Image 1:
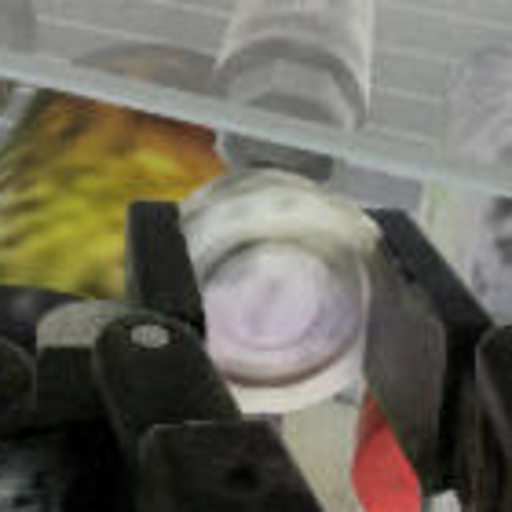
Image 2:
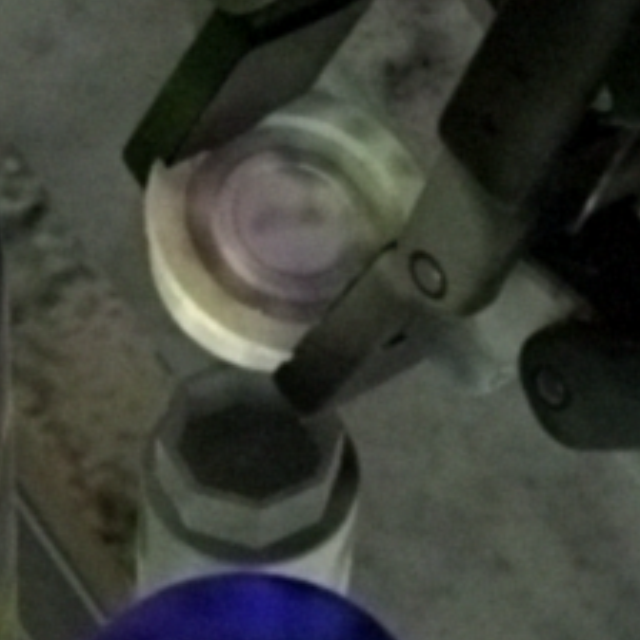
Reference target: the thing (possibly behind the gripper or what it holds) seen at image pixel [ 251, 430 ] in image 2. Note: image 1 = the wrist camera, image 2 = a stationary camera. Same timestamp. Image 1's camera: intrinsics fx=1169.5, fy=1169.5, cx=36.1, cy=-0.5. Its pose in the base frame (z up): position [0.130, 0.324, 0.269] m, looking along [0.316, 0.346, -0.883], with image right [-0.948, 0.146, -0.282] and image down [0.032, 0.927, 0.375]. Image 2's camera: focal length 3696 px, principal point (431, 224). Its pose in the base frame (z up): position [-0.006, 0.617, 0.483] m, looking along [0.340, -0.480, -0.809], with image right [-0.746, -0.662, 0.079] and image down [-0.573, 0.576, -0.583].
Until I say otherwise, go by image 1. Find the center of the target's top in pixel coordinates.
(281, 143)

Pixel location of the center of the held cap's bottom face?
(254, 255)

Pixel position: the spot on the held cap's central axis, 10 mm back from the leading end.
(267, 293)

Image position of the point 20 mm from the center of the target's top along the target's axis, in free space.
(269, 204)

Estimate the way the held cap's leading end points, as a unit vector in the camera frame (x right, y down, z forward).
[0.00, -0.32, 0.95]

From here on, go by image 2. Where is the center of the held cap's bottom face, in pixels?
(265, 262)

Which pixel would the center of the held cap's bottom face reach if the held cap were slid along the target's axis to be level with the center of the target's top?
(253, 423)

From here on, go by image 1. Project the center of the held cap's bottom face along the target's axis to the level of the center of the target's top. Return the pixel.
(278, 138)

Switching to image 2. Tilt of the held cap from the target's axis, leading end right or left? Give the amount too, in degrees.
14° left

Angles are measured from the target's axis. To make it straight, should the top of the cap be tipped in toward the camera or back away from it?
It should be tipped 10 degrees back away from the camera.

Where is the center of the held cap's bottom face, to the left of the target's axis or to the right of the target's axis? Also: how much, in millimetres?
0.2 mm right

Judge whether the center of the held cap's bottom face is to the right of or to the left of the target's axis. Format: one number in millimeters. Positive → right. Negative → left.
+0.2

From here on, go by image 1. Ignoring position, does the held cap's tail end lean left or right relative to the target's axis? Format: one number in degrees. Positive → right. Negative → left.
+16

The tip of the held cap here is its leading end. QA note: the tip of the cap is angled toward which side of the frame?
Left
